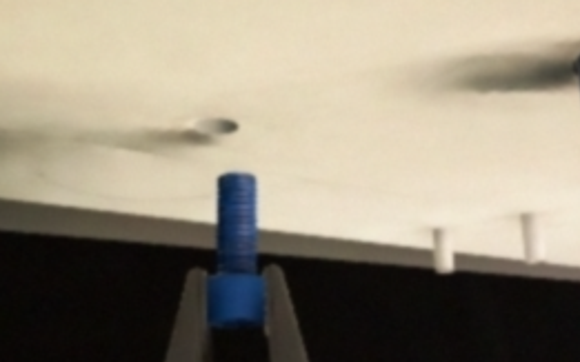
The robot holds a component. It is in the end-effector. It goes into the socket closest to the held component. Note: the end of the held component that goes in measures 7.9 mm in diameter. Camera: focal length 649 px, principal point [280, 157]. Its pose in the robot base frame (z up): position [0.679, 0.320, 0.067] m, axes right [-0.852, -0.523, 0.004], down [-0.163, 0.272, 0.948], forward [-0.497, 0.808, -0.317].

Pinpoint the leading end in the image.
[237, 179]
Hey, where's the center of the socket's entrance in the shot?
[215, 127]
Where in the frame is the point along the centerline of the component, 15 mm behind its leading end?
[236, 253]
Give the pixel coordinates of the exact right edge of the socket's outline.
[238, 127]
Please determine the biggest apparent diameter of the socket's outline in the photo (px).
45
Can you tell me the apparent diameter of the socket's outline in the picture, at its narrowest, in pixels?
16
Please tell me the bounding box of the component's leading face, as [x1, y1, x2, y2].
[217, 172, 257, 185]
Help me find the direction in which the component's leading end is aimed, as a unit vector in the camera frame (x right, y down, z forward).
[-0.02, -0.93, 0.36]
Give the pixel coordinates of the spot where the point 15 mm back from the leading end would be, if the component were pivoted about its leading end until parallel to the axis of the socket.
[236, 254]
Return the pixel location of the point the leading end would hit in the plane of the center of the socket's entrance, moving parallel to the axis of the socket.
[238, 131]
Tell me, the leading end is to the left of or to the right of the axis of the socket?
Right
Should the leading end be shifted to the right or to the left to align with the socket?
Left
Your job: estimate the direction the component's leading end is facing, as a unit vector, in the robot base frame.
[-0.02, 0.05, -1.00]
